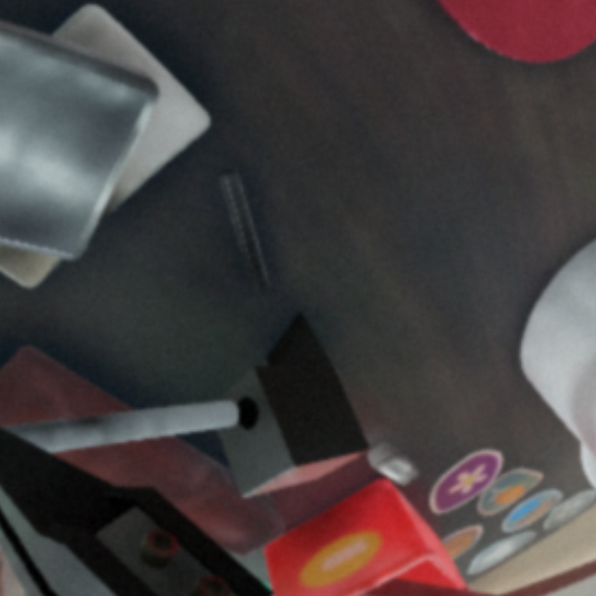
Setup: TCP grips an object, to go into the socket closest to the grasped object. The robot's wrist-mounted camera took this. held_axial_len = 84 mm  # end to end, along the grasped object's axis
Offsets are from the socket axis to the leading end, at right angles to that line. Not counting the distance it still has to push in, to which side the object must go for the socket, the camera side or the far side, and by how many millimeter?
To the far side, 3.9 mm.
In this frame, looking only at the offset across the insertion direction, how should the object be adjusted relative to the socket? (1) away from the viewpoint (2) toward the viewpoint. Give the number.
1
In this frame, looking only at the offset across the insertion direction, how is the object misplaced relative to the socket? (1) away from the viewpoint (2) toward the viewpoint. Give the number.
2
